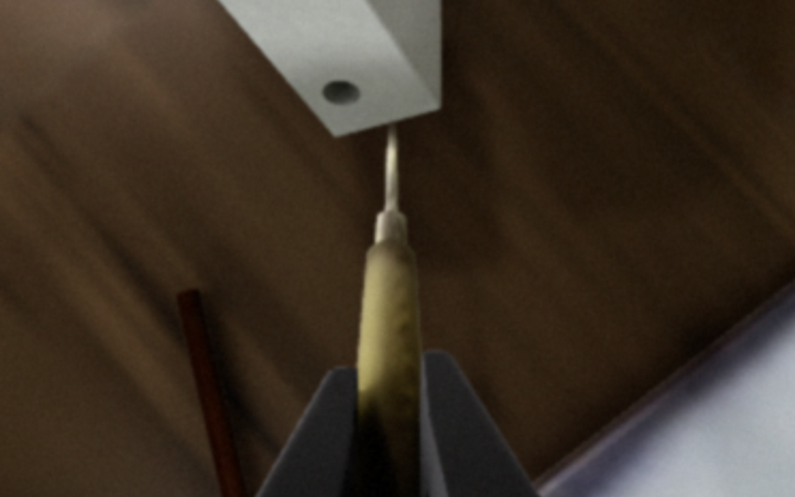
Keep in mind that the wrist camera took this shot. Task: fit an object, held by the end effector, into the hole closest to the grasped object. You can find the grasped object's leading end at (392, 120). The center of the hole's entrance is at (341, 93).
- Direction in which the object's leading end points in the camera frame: [0.02, -0.81, 0.59]
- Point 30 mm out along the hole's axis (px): (327, 277)
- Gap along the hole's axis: 1 mm
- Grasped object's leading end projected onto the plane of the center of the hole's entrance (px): (392, 115)
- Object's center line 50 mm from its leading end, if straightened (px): (381, 460)
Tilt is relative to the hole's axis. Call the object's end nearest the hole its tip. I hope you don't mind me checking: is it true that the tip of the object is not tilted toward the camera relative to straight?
No
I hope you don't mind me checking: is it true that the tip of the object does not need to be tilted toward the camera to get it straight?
Yes
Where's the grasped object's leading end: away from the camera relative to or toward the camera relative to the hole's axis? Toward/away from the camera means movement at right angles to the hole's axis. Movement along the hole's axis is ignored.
Away
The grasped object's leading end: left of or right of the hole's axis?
Right
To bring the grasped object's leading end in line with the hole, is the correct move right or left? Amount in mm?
Left, 8 mm
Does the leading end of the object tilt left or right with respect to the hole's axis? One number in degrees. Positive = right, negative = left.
-1.3
